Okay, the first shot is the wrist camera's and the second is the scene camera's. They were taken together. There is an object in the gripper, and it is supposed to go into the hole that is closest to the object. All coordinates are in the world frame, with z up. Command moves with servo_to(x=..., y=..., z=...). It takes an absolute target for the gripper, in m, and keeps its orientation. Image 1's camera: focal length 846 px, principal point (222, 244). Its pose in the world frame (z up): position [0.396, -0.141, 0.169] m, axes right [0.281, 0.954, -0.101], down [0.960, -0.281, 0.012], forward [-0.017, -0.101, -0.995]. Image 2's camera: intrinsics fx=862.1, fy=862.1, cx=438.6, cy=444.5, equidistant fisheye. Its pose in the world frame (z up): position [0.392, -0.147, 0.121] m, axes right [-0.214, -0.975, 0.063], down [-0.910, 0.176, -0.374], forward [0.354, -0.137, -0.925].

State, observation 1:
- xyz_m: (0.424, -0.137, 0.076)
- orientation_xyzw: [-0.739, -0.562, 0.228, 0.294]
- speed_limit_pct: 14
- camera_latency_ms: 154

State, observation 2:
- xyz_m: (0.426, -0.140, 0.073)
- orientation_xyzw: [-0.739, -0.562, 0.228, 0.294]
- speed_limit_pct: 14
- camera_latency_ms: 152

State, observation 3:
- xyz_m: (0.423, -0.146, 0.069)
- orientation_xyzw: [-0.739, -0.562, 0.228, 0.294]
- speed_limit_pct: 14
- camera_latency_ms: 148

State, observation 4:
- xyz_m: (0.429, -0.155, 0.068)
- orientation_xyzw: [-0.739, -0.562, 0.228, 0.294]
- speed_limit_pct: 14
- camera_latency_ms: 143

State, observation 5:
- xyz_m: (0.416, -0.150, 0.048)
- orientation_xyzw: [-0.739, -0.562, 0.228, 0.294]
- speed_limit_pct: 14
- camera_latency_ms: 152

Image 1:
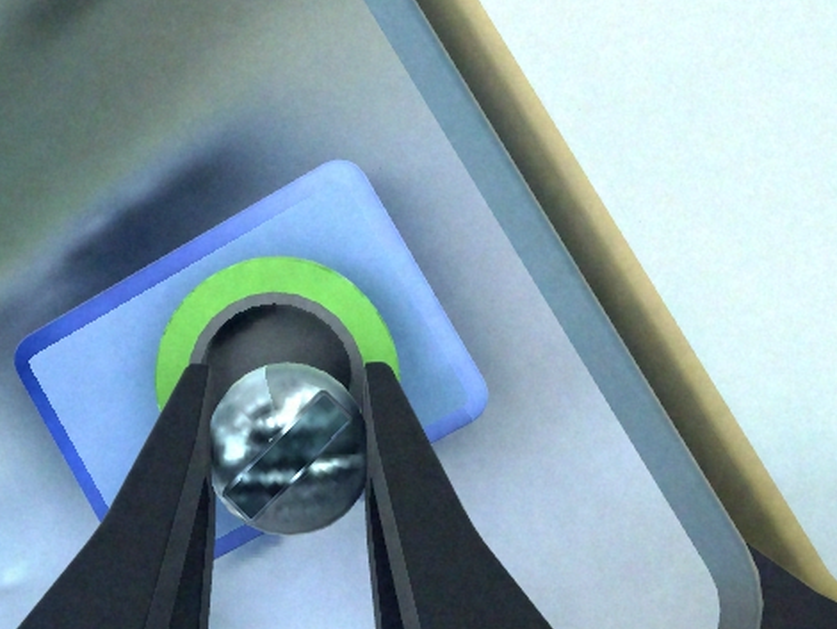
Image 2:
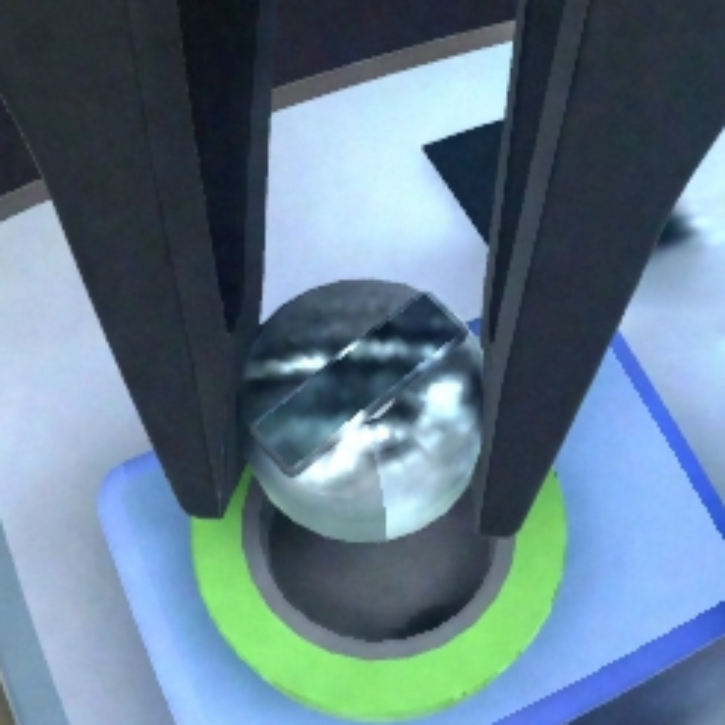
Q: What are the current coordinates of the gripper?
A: (0.416, -0.150, 0.048)
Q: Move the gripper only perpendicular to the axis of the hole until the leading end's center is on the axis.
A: servo_to(x=0.408, y=-0.150, z=0.048)
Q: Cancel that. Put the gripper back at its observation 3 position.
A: servo_to(x=0.423, y=-0.146, z=0.069)
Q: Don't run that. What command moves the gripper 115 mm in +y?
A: servo_to(x=0.416, y=-0.035, z=0.048)
